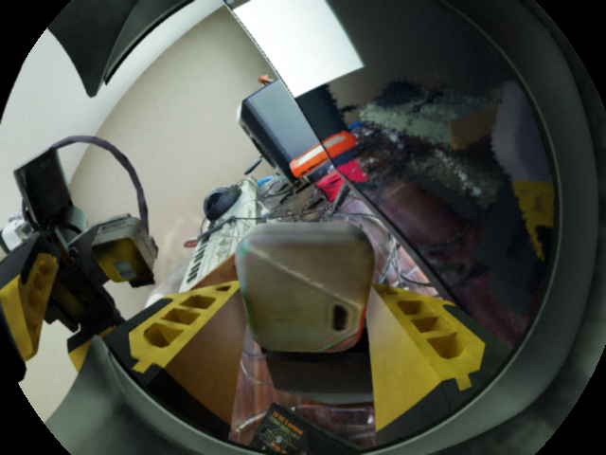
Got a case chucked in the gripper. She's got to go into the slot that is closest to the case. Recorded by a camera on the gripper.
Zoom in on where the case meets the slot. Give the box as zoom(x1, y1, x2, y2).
zoom(200, 125, 530, 455)
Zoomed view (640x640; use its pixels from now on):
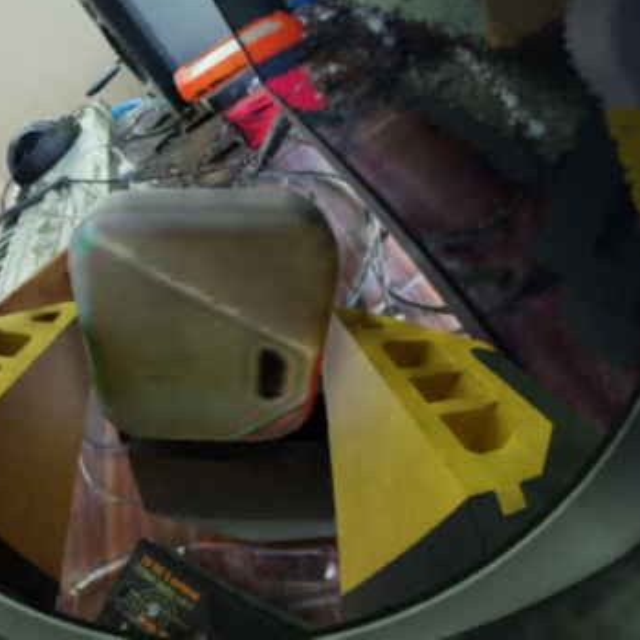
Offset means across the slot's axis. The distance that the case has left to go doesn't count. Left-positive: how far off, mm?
30 mm
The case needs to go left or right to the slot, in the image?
Right
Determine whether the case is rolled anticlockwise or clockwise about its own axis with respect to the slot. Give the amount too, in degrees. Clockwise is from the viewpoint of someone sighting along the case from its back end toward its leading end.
anticlockwise, 3°
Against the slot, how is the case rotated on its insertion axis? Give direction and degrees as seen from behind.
Anticlockwise 3°
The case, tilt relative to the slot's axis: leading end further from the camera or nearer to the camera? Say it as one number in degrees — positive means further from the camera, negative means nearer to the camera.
-7
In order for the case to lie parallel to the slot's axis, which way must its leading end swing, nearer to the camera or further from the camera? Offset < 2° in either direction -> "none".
further
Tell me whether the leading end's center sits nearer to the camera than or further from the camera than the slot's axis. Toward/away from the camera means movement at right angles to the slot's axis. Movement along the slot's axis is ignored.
nearer
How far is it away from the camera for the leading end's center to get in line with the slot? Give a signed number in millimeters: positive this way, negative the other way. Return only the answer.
+12
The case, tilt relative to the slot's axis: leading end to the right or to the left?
right
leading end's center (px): (205, 422)
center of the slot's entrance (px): (317, 416)
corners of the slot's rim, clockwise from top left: (224, 390), (397, 390), (408, 435), (221, 438)
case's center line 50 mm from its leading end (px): (203, 264)
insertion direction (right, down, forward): [-0.01, 0.86, 0.50]
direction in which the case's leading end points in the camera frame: [0.01, 0.93, 0.38]
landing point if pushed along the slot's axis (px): (204, 430)
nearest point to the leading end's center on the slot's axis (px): (320, 407)
